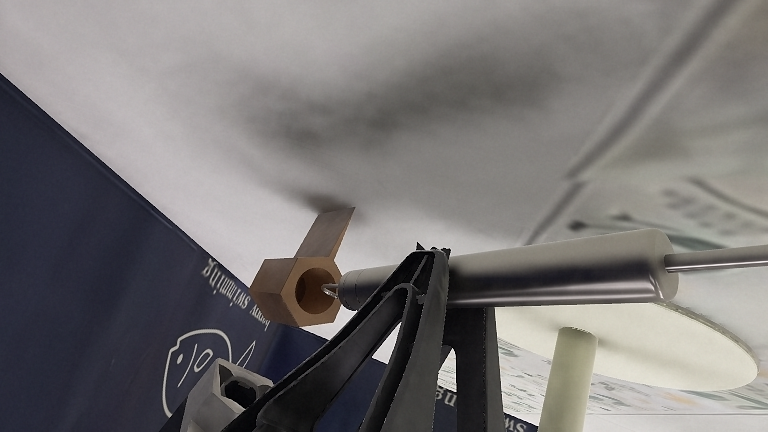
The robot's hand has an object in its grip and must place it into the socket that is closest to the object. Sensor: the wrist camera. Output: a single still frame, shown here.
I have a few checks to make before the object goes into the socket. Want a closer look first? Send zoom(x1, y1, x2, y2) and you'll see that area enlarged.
zoom(270, 230, 420, 380)
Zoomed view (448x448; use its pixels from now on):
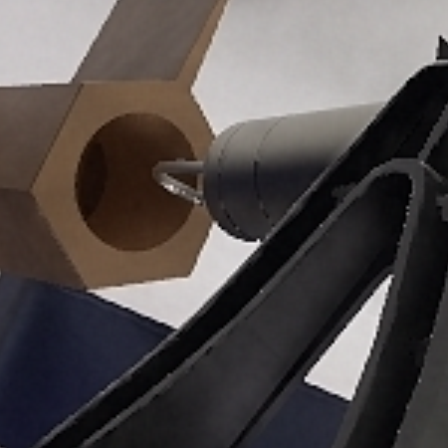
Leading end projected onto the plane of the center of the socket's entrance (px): x=138, y=184

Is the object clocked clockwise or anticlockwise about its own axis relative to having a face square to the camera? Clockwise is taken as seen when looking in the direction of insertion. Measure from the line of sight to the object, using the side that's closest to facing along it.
Clockwise
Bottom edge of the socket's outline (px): x=131, y=252
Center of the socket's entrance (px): x=138, y=181

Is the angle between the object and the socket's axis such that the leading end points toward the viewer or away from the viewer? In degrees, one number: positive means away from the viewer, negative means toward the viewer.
-4
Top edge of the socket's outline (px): x=146, y=112

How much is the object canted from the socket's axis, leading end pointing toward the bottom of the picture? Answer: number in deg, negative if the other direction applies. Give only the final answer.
+6
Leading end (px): x=173, y=187
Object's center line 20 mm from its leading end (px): x=262, y=179
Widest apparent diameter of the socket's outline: 141 px
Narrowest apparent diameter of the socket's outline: 122 px
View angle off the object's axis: 34°
